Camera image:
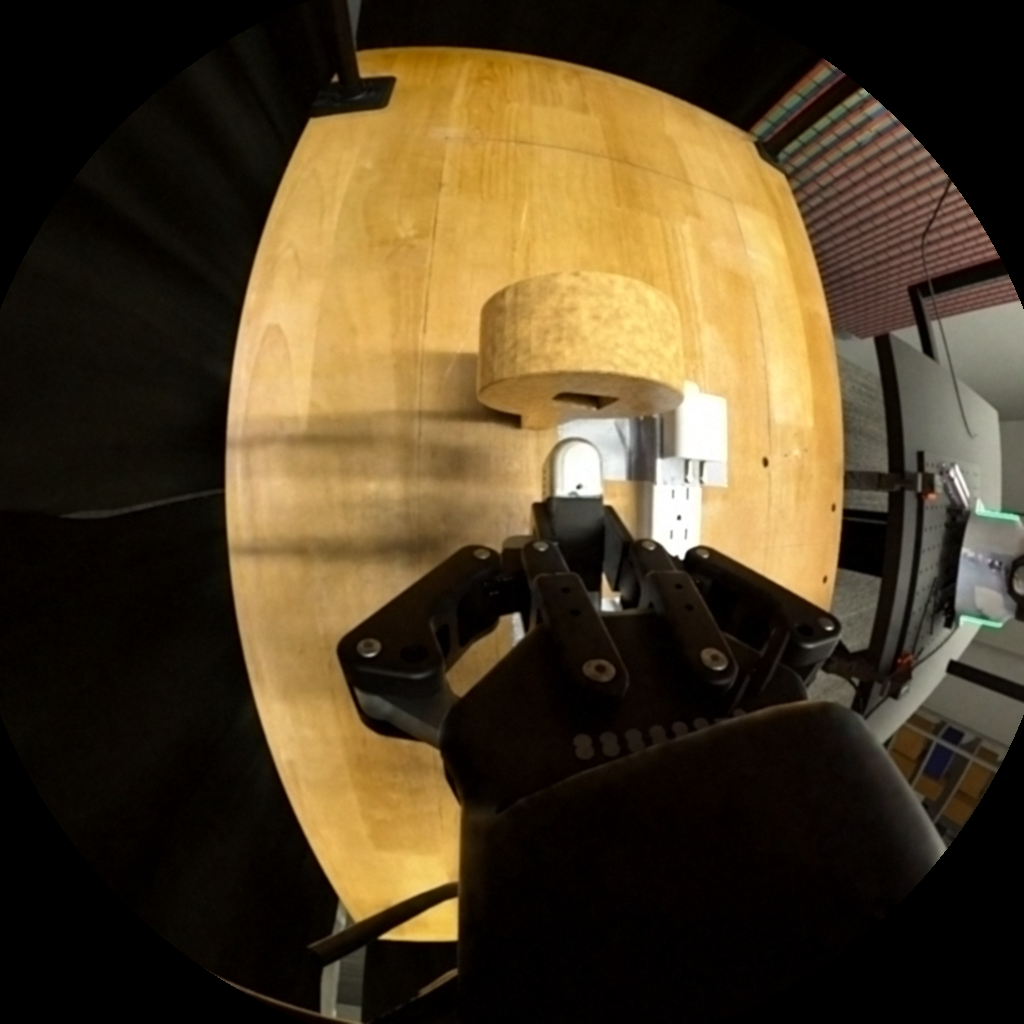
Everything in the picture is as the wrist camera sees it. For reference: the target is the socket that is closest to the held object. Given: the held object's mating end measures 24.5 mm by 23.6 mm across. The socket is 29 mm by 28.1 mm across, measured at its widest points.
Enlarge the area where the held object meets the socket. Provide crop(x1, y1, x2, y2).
crop(410, 330, 710, 630)
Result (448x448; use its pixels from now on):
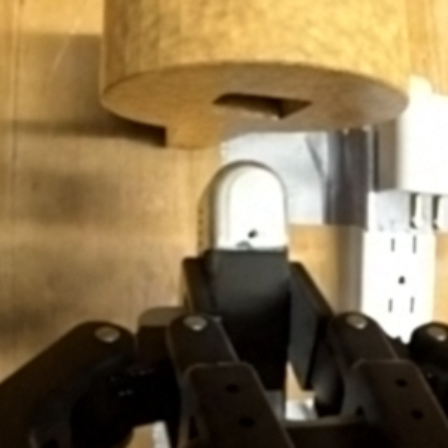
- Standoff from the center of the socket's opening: 18.3 mm
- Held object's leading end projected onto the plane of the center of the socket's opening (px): (241, 106)
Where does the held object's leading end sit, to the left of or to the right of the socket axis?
Left
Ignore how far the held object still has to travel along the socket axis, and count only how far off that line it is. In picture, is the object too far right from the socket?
No
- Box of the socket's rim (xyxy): [198, 91, 319, 119]
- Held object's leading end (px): (240, 167)
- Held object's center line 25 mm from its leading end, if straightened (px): (239, 252)
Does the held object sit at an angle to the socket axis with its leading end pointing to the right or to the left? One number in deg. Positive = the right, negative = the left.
-1
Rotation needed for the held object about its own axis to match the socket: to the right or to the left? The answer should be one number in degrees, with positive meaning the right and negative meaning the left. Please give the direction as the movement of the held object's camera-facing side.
7
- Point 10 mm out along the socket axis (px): (255, 139)
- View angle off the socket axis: 77°
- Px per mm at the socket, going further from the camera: 0.7
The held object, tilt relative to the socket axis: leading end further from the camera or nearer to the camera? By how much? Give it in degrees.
9° further
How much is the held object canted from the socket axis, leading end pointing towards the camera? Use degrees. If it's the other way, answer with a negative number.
-9
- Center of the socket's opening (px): (255, 107)
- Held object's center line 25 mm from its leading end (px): (241, 251)
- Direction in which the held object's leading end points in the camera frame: [0.02, -1.00, 0.08]
